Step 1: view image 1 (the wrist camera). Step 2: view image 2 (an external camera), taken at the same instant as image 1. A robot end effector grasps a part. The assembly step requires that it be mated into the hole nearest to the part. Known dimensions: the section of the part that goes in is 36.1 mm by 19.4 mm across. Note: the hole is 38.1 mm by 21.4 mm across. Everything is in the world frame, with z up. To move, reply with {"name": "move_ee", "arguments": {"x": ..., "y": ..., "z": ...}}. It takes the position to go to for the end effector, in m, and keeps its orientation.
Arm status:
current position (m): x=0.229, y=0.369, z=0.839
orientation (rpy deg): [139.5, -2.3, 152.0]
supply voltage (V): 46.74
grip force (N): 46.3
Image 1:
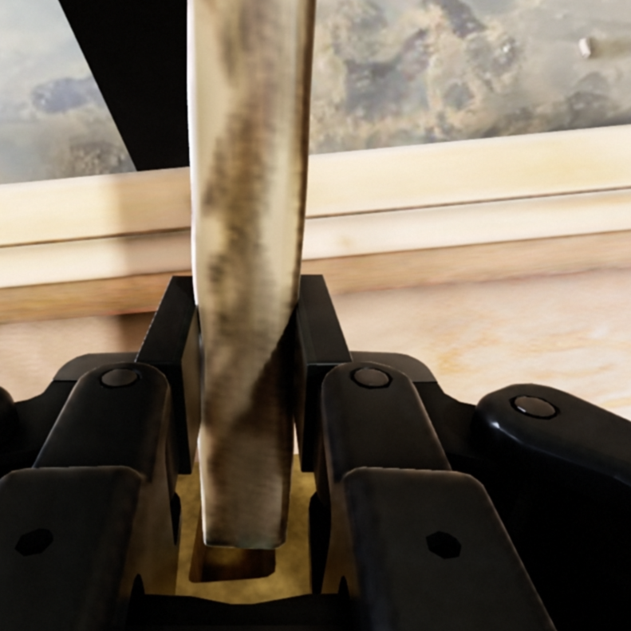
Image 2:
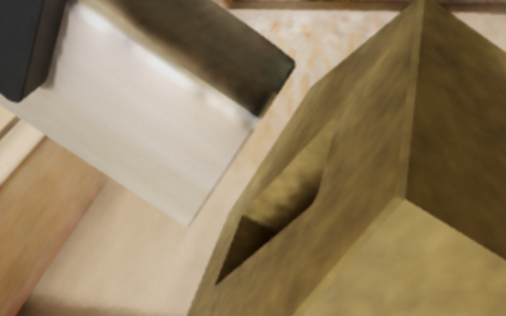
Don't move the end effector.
{"name": "move_ee", "arguments": {"x": 0.229, "y": 0.369, "z": 0.839}}
